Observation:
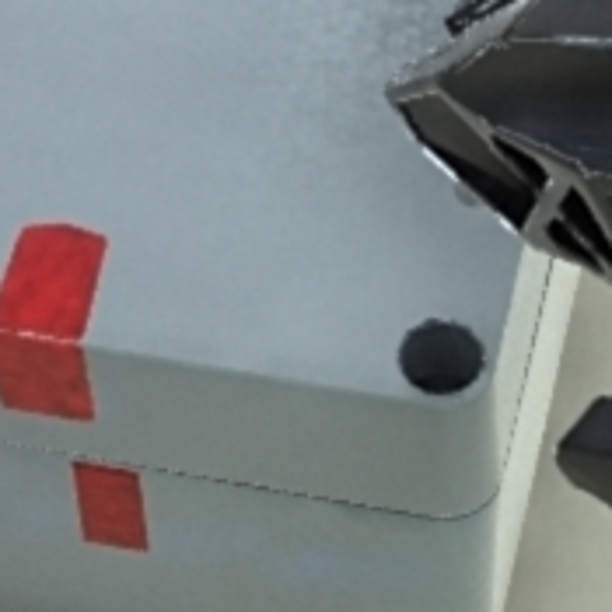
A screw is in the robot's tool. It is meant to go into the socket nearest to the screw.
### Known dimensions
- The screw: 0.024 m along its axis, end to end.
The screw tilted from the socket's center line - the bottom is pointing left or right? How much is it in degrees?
Unclear from this view: probably between 29° left and 5° right. I'd look again from closer, or from another side.

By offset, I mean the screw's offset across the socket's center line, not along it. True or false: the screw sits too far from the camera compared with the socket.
True

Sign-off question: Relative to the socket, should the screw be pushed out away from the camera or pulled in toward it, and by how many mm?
In toward the camera, 7.5 mm

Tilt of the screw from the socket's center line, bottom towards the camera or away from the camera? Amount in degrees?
Can't tell exactly from this view: somewhere between 12° towards and 21° away. I'd look again from closer, or from another side.
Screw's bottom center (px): (474,192)
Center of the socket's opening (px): (441,356)
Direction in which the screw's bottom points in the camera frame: [-0.08, 0.58, 0.81]
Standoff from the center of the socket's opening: 16.3 mm
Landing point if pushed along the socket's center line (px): (473,290)
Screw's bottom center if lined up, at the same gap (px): (440,260)
